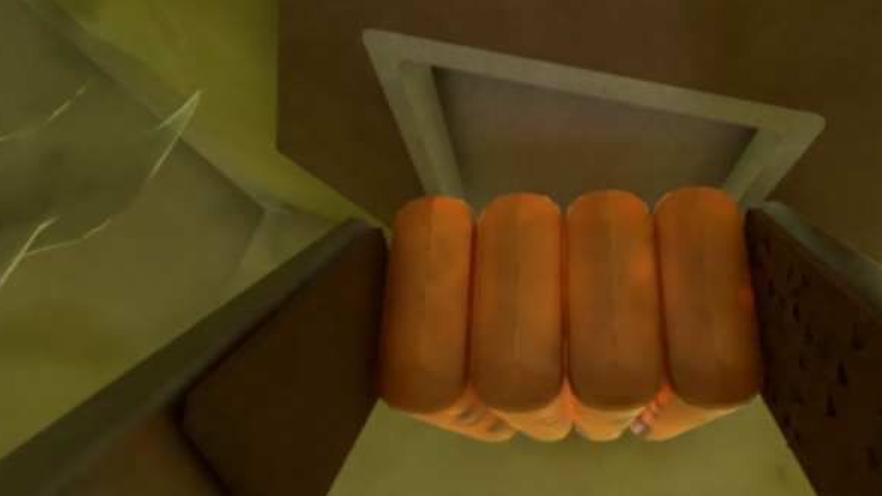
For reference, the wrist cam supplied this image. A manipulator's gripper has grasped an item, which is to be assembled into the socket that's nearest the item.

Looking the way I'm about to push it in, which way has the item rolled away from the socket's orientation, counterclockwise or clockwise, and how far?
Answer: Counterclockwise, 5°.

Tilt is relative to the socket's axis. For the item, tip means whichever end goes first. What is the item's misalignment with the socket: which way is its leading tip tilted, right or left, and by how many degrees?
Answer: Left, 12 degrees

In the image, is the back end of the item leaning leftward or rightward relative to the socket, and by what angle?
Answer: Rightward, 12°

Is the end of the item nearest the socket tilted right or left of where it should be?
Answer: left

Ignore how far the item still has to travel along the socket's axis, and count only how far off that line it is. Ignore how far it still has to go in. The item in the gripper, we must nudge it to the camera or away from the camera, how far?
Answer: To the camera, 6 mm.

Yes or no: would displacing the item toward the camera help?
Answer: Yes

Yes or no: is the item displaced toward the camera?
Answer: No

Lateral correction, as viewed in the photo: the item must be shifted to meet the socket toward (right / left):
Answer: Left
